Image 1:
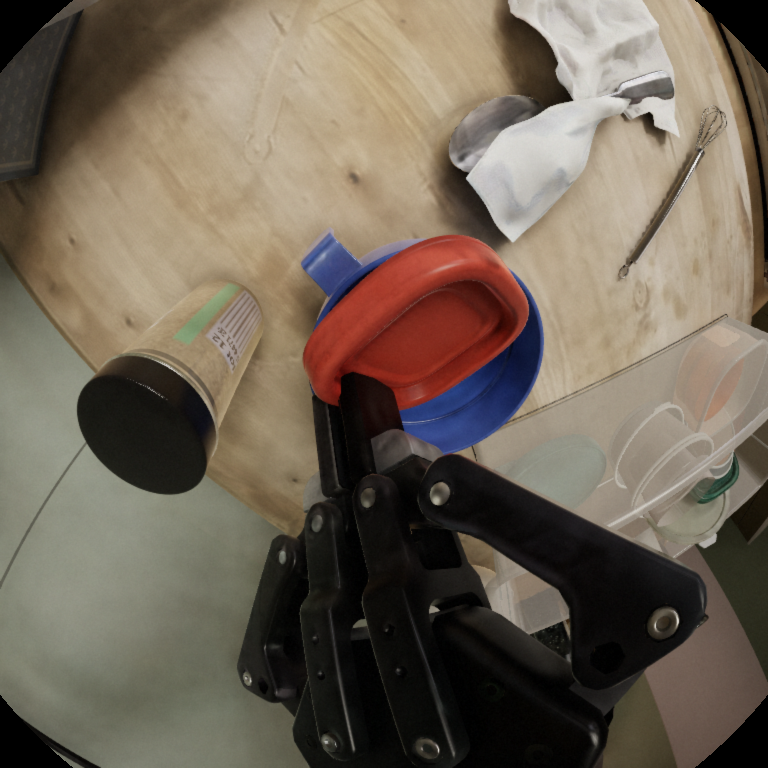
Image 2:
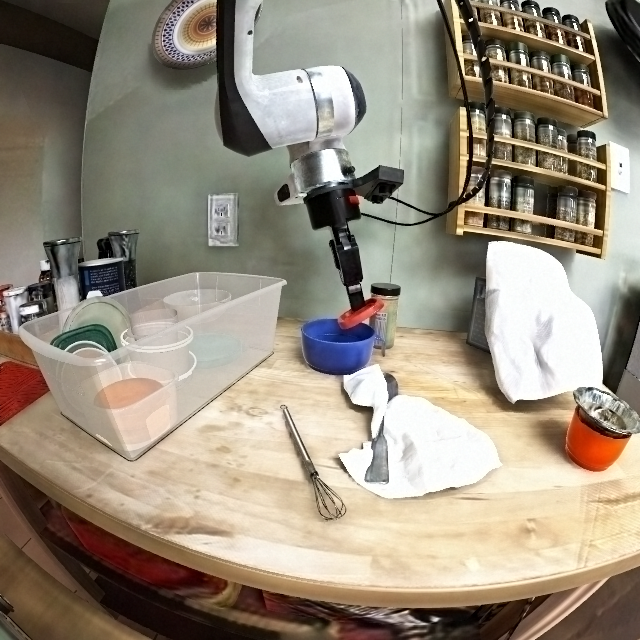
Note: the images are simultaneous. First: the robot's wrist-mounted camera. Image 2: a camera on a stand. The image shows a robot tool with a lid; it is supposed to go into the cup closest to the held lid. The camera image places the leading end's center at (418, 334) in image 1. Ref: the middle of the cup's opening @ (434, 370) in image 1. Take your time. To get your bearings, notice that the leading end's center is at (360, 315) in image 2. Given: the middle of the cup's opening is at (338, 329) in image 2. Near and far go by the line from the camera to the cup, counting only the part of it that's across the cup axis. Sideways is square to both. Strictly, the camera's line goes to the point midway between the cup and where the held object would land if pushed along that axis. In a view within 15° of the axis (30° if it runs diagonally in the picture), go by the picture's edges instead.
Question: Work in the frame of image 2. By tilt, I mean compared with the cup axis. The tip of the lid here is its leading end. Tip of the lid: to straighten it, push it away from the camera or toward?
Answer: Away
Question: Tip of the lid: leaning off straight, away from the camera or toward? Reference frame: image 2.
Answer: Toward
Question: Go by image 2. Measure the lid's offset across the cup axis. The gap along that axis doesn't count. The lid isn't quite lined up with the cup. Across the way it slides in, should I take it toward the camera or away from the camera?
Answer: away
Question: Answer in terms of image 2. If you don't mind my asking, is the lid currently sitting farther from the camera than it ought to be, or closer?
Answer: closer
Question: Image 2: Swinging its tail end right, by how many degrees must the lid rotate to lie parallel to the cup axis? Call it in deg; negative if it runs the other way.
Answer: 33
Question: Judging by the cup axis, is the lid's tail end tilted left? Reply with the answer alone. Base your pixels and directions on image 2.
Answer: yes
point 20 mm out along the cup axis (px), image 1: (445, 397)
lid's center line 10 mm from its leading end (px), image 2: (357, 309)
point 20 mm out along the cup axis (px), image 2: (339, 316)
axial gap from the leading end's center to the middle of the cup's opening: 24 mm
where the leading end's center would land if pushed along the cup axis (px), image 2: (359, 332)
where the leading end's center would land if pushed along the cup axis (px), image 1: (406, 309)
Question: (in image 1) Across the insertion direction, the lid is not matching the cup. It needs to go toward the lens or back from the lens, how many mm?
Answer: Back from the lens, 31 mm.
